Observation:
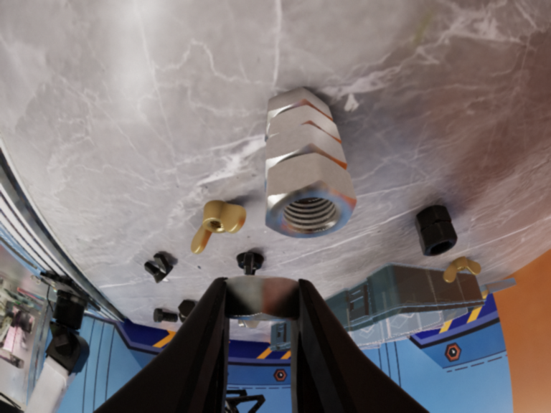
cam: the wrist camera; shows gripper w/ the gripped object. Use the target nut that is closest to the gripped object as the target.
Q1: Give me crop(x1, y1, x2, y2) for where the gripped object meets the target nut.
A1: crop(130, 133, 410, 413)
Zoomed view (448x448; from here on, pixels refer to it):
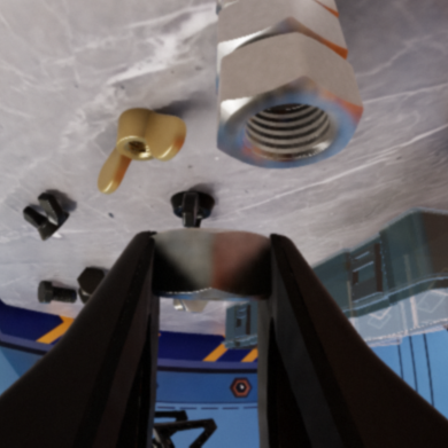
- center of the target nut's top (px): (287, 135)
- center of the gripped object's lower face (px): (212, 239)
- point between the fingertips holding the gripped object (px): (212, 257)
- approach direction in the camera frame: [0.00, -0.79, 0.61]
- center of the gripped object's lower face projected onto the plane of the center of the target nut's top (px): (213, 192)
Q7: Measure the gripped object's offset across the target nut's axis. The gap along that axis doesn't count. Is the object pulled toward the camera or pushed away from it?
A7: pushed
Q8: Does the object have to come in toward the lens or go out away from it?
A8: in
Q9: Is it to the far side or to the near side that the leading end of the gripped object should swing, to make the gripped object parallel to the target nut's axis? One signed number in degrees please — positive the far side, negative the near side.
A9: 10
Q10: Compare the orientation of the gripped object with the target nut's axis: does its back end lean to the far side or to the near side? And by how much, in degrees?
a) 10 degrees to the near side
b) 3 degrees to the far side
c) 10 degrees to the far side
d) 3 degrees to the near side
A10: c
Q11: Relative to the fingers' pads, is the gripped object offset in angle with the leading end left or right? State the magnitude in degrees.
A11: 0 degrees
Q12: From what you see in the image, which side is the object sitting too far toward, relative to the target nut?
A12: The left
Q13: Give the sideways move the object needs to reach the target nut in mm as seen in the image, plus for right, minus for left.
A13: +13.9 mm
